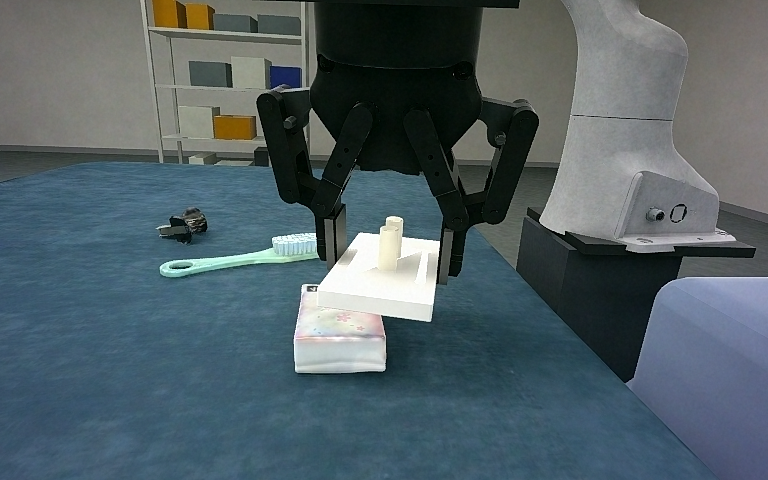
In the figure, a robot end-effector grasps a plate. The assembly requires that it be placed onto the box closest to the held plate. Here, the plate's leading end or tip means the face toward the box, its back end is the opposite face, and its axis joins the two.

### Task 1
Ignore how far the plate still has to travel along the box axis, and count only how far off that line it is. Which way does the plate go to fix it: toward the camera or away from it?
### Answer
Away from the camera, 6.3 mm.

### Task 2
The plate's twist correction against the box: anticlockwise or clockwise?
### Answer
The twist correction is anticlockwise.

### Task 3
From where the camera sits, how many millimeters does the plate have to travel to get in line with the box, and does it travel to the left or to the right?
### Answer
29.8 mm, to the left

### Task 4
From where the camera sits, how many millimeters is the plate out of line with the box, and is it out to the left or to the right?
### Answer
29.8 mm, to the right
